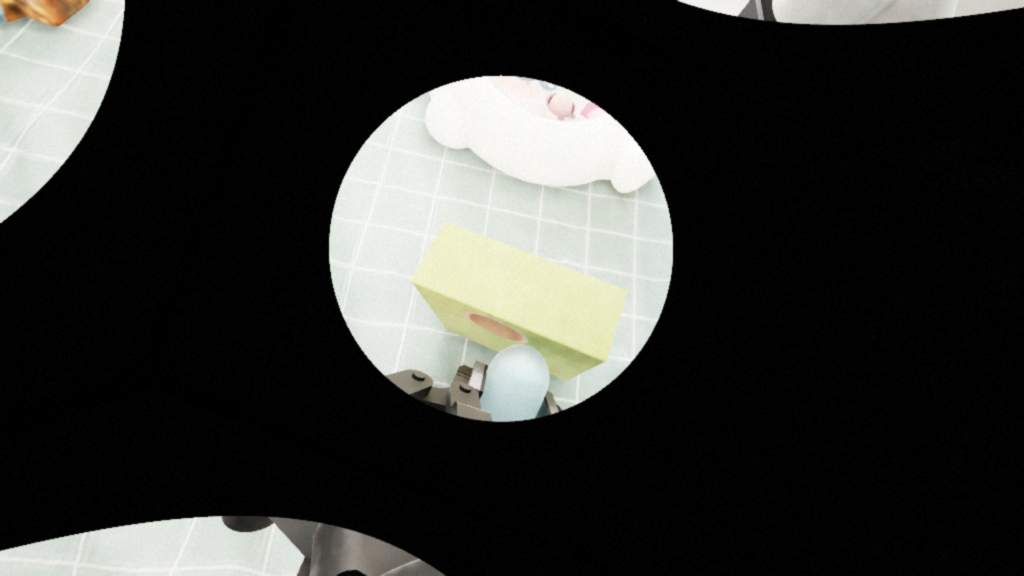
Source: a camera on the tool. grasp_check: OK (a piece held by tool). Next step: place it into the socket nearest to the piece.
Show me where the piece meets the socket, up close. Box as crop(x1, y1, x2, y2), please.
crop(400, 240, 660, 500)
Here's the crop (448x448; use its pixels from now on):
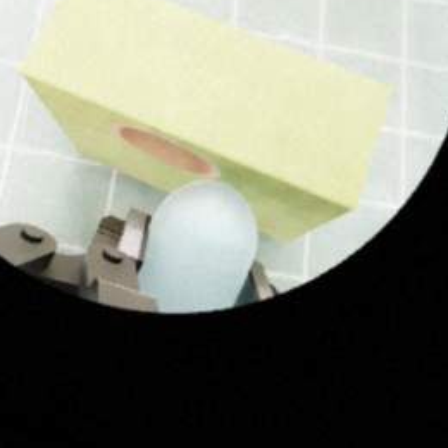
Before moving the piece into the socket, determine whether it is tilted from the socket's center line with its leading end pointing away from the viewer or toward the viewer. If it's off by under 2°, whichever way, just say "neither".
toward
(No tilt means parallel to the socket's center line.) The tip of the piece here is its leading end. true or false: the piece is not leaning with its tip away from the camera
true
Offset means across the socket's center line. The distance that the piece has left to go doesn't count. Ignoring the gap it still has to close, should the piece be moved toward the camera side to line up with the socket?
No
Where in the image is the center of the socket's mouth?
(165, 151)
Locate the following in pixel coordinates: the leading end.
(226, 184)
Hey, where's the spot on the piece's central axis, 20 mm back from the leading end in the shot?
(198, 247)
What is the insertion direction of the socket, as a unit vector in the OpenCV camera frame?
[0.39, -0.86, 0.34]
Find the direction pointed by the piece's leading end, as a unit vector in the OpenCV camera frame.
[0.40, -0.91, -0.06]
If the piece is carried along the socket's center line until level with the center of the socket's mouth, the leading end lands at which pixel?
(231, 171)
